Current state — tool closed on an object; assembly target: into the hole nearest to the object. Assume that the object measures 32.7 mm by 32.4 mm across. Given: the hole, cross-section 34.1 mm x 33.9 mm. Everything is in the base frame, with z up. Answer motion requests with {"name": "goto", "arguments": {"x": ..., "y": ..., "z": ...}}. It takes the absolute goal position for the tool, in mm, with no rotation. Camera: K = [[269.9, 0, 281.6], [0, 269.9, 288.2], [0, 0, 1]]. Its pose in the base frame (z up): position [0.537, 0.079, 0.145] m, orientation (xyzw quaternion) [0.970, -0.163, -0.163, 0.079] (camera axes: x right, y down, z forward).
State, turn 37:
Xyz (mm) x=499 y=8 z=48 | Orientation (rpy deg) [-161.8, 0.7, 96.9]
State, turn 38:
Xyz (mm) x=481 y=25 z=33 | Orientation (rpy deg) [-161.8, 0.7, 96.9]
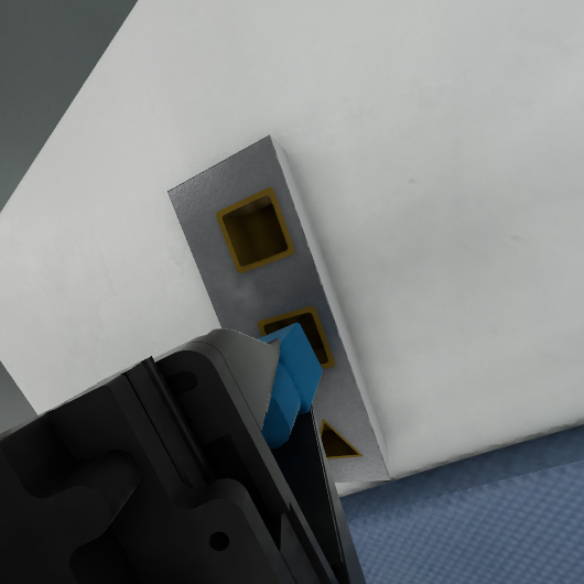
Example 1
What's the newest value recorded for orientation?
[-161.8, 0.7, 96.9]
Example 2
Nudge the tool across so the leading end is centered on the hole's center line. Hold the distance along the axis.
{"name": "goto", "arguments": {"x": 483, "y": 27, "z": 33}}
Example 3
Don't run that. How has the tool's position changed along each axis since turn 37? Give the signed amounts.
x=-18 y=17 z=-15
